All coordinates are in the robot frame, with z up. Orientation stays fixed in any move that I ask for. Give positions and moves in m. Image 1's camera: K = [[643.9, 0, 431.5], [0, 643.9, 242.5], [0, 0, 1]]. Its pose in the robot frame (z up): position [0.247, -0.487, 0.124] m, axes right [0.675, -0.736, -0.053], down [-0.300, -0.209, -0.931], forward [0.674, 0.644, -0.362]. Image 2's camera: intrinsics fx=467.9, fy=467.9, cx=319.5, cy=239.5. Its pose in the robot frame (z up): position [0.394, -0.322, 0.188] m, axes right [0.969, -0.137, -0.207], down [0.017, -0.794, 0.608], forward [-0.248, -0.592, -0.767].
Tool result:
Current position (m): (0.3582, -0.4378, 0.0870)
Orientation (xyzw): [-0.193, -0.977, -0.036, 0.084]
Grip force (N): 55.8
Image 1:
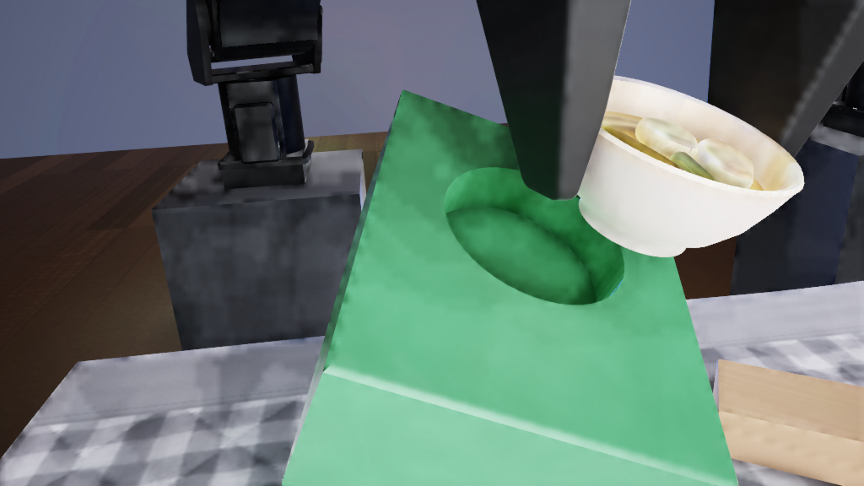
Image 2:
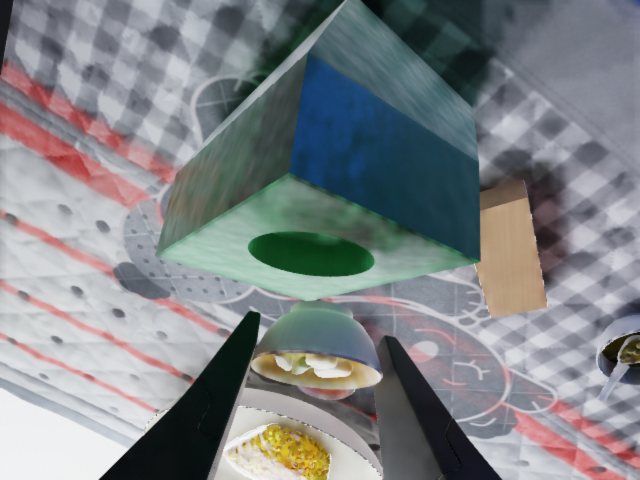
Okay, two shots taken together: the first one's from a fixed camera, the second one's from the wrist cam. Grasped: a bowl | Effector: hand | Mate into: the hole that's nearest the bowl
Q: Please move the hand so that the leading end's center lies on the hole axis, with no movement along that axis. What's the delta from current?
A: (-0.0018, 0.0130, 0.0075)
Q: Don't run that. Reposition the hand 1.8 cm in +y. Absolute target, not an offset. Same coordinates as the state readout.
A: (0.3582, -0.4198, 0.0870)
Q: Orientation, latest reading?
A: [-0.193, -0.977, -0.036, 0.084]
